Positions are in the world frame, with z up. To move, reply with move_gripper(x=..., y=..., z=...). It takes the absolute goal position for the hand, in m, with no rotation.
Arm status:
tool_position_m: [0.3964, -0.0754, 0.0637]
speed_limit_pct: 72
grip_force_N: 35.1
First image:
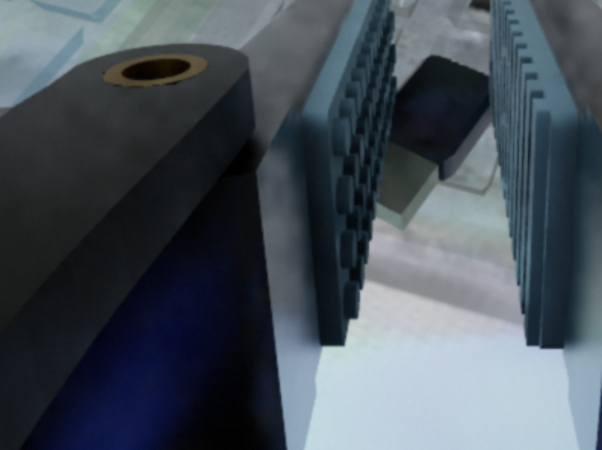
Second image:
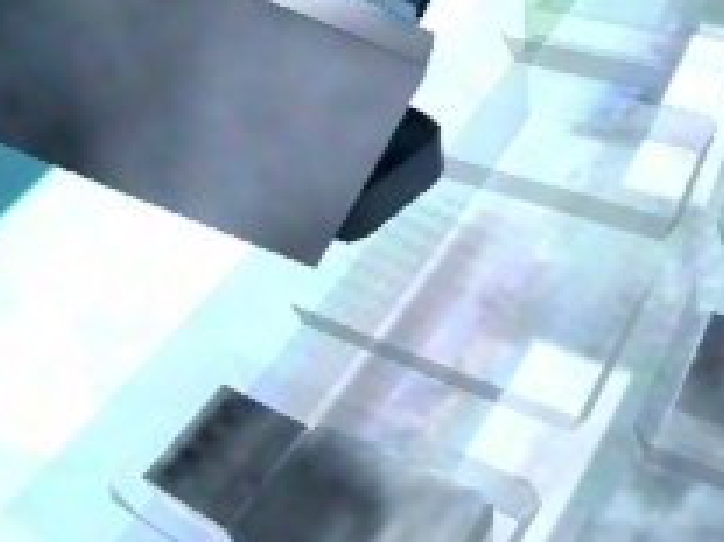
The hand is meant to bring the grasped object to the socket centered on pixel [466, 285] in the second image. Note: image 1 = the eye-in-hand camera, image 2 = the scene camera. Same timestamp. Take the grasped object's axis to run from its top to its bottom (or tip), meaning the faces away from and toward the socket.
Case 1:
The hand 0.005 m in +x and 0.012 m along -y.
move_gripper(x=0.4014, y=-0.0874, z=0.0637)

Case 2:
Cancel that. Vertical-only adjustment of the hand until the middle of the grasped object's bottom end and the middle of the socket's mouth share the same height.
move_gripper(x=0.3964, y=-0.0754, z=0.0538)
